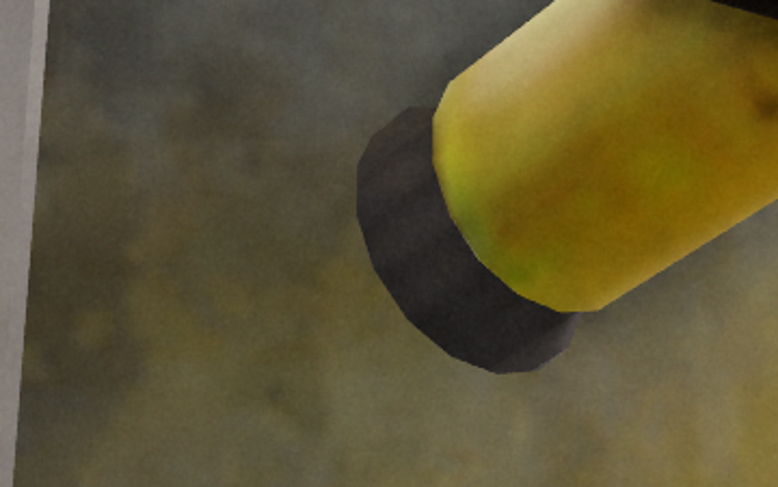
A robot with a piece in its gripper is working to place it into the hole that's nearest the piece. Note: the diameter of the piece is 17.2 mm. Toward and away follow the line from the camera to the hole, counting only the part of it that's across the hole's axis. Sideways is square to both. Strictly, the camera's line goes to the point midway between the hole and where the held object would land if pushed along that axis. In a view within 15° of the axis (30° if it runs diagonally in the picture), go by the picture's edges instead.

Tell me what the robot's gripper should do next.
It's lined up and straight, so guide it straight in.

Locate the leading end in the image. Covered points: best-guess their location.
x=532, y=191

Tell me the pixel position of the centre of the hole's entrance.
x=473, y=238

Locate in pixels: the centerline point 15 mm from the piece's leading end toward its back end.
x=694, y=79

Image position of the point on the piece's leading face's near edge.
x=458, y=243

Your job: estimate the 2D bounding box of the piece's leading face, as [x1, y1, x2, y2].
[426, 70, 631, 315]

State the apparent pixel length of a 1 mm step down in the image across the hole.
15.3

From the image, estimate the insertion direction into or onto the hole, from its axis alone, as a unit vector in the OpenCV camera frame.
[-0.59, 0.30, 0.75]

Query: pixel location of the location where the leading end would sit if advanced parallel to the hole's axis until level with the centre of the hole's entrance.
x=471, y=234

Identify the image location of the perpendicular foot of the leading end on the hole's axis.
x=534, y=196

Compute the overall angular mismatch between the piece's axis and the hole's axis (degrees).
1 degree
